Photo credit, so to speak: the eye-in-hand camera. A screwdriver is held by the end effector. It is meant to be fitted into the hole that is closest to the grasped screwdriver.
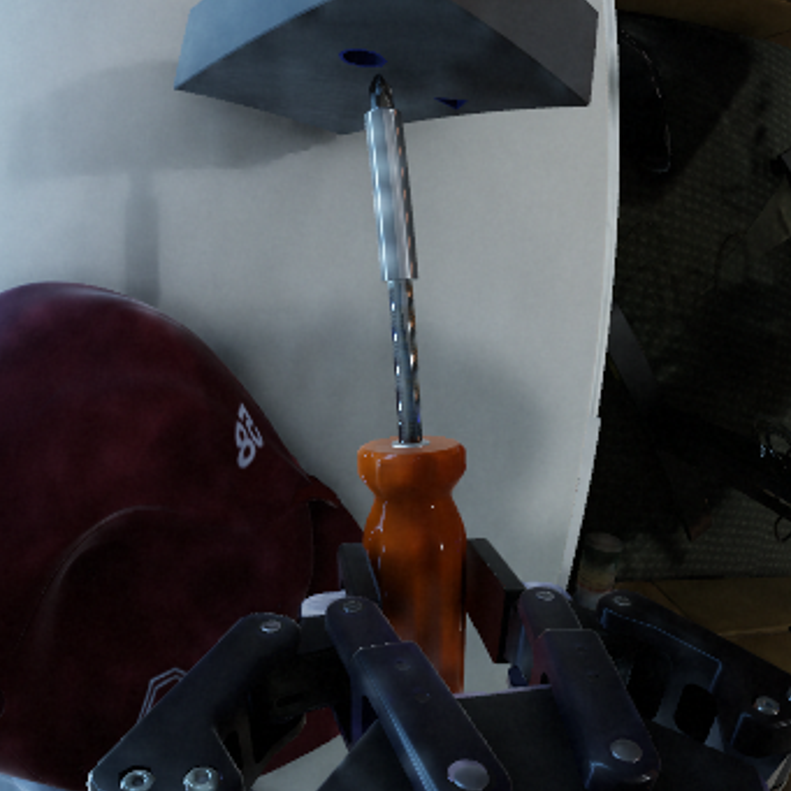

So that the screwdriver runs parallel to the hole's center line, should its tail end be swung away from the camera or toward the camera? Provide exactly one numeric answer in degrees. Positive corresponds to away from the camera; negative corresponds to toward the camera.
3
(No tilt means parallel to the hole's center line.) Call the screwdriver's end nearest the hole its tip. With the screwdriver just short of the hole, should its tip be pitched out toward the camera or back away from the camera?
Out toward the camera
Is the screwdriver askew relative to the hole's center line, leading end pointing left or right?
left
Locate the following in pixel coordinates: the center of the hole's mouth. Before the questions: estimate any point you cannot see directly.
[362, 58]
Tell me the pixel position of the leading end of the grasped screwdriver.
[378, 74]
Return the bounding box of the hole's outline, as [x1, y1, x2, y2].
[343, 50, 382, 66]
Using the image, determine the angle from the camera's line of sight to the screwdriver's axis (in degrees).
64 degrees
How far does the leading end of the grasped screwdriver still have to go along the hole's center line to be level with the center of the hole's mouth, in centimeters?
0.4 cm
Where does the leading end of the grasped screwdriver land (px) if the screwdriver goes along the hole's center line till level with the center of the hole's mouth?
[380, 63]
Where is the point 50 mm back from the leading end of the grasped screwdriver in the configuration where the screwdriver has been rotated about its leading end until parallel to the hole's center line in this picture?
[350, 242]
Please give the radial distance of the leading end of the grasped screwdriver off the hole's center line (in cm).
0.5 cm
